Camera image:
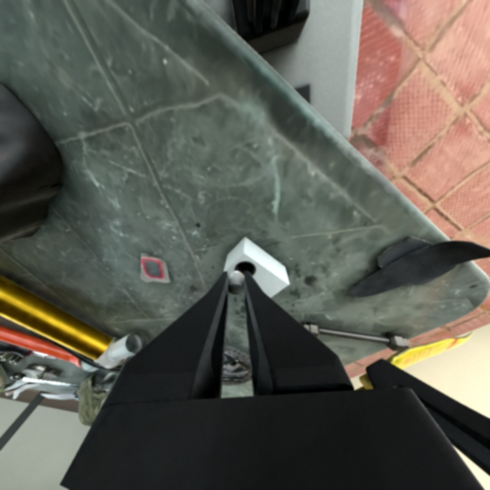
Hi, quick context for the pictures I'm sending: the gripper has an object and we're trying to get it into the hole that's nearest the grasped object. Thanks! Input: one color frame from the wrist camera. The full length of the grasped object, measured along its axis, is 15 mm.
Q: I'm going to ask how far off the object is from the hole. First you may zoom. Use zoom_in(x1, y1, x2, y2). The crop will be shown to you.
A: zoom_in(180, 200, 280, 300)
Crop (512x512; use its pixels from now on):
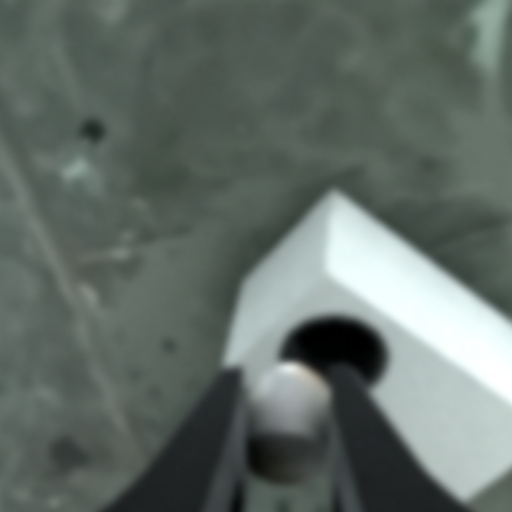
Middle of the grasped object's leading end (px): (290, 383)
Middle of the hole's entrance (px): (333, 358)
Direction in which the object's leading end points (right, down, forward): [0.04, -0.54, 0.84]
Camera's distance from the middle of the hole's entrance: 14.4 cm
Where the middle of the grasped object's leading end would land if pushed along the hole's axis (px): (299, 317)
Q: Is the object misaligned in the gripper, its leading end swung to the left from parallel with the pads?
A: No
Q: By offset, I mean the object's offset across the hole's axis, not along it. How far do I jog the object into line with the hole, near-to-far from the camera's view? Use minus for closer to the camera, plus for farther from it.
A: +8.3 mm
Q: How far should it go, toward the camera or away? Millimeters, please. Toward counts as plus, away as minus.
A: -8.3 mm
